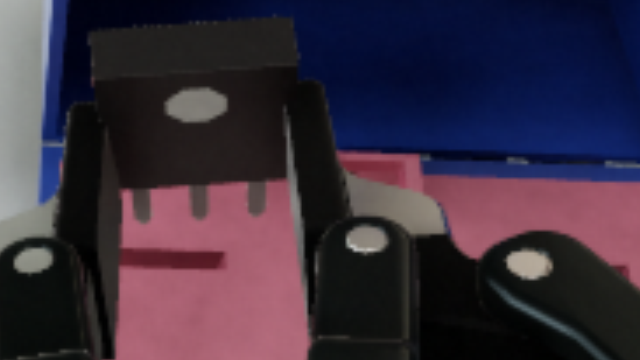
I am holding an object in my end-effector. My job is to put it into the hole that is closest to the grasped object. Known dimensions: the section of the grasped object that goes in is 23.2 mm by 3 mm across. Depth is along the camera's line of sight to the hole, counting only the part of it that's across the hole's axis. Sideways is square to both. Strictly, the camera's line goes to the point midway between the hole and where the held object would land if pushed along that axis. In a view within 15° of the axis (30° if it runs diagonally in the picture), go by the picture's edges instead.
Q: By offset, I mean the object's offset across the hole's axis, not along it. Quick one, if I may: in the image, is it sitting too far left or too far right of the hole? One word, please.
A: right
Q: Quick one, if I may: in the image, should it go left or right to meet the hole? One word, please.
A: left
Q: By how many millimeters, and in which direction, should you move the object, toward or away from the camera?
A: 3 mm away from the camera
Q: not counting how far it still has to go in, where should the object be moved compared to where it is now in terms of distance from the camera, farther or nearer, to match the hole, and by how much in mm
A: farther, 3 mm
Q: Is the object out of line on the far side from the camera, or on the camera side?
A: On the camera side, 3 mm.
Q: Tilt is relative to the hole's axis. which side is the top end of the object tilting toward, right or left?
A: left
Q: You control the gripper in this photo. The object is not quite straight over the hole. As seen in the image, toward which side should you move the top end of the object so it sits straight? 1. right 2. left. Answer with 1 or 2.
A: 1
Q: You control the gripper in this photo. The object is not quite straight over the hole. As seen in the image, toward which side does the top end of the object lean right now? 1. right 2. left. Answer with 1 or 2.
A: 2
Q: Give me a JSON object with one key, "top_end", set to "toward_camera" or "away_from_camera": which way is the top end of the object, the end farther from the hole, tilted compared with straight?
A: {"top_end": "away_from_camera"}
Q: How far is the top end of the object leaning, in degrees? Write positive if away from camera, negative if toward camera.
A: +3°
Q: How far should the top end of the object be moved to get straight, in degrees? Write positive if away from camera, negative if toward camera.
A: -3°
